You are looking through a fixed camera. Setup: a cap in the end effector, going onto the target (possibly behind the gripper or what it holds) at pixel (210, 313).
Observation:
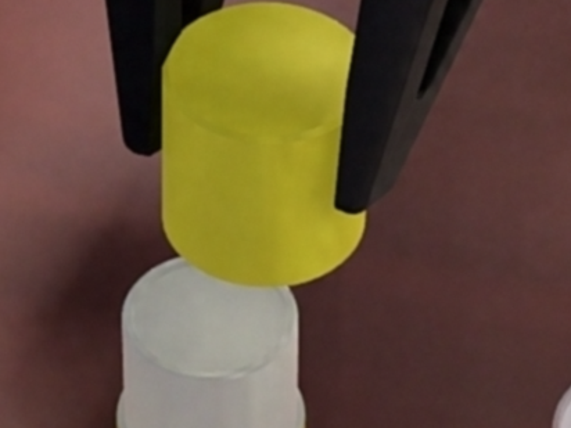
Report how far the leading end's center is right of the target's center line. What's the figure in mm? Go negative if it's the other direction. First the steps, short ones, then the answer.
Leading end at (263, 216), target at (210, 313)
Gap along the axis ≈ 17.5 mm
Pushed straight on, it lands at (262, 313)
Its miss has a component of 52.7 px right
Scale that way ≈ 7.84 px/mm
Offset = 52.7 / 7.84 = 6.7 mm
So: 6.7
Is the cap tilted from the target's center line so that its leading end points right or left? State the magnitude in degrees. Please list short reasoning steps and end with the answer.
Leading end at (263, 216)
20 mm back along its center line: (267, 97)
If it were straight, that would be at (264, 99)
The difference has a component of 2.1 px right
At about 8.34 px/mm, that's 2.1 / 8.34 = 0.3 mm
Its top leans asin(0.3 / 20) = 1° that way, so its leading end points left
So: Left, 1 degree
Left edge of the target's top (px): (121, 313)
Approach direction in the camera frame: [-0.03, 0.69, 0.72]
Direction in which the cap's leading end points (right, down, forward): [-0.05, 0.70, 0.71]
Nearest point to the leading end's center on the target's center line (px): (209, 217)
